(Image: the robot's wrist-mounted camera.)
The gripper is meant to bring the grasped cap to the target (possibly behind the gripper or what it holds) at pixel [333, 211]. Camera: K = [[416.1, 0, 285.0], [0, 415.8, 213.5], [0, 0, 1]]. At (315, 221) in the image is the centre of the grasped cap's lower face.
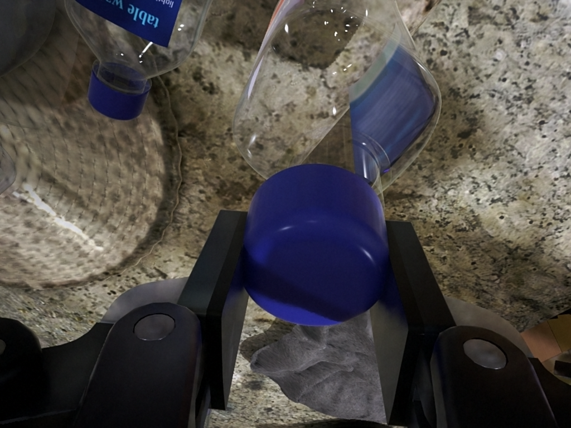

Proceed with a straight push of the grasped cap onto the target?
No. Tilt the grasped cap's back end 4 degrees to the far side, pivoting on its leading end. Move the grasped cap 4.3 mm right and 3.2 mm to the far side. Then push it straight on.
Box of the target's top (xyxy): [282, 169, 384, 247]
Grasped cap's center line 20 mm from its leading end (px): (312, 284)
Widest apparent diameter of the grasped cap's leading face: 135 px
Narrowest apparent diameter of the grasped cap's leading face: 108 px
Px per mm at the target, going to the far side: 3.1
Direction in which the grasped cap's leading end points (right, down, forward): [0.08, -0.59, 0.81]
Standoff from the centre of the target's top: 7.8 mm
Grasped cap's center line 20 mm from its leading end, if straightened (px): (312, 288)
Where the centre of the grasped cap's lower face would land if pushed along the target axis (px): (316, 201)
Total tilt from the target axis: 4 degrees
